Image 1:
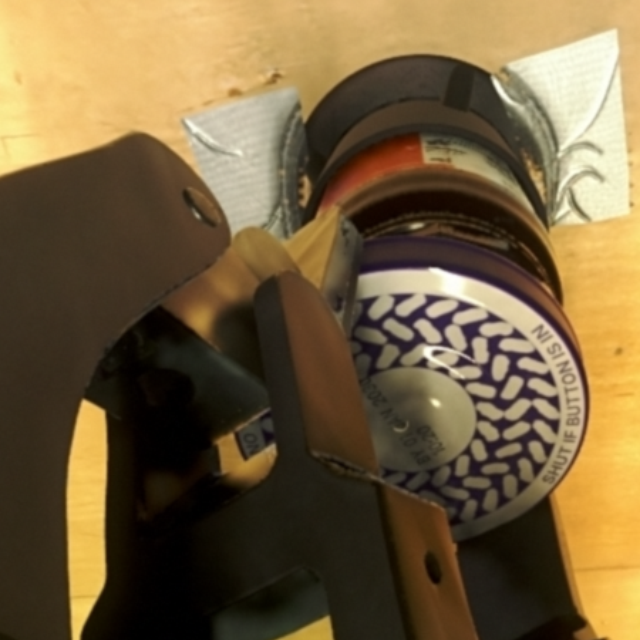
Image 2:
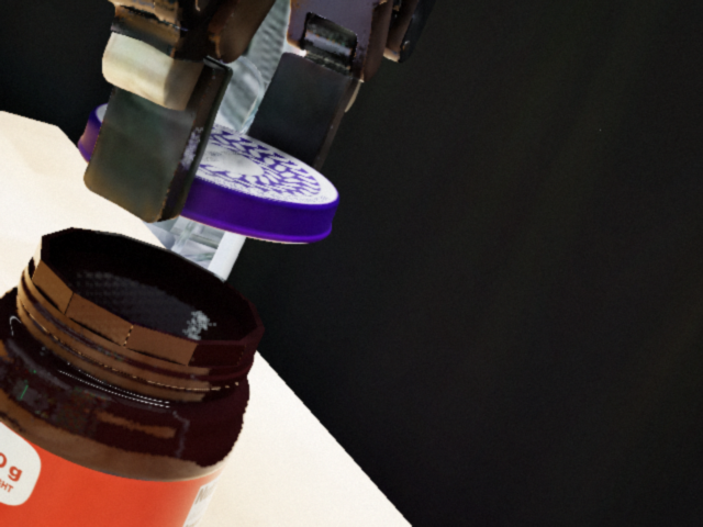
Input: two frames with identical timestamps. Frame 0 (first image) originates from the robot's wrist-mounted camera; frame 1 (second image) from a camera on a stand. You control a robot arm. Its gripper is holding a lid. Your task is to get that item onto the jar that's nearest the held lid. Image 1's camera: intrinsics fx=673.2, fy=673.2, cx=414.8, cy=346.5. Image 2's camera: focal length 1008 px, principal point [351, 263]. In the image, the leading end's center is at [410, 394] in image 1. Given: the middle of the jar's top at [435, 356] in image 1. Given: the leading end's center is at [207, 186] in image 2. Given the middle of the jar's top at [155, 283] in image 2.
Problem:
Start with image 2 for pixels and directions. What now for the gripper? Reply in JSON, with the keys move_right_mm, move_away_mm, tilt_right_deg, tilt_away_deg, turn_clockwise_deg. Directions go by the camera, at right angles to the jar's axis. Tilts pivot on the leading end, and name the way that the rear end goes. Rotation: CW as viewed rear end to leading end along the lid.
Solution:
{"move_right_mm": -2.4, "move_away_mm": -8.5, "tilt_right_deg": 4, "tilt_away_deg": 1, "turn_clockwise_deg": 0}
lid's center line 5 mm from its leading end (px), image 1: [409, 410]
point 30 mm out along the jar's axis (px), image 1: [442, 433]
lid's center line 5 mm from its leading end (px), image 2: [214, 168]
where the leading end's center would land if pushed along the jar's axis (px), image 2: [168, 276]
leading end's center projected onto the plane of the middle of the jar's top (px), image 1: [408, 332]
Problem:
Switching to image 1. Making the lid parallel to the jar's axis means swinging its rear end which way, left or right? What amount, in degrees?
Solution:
right, 1 degree
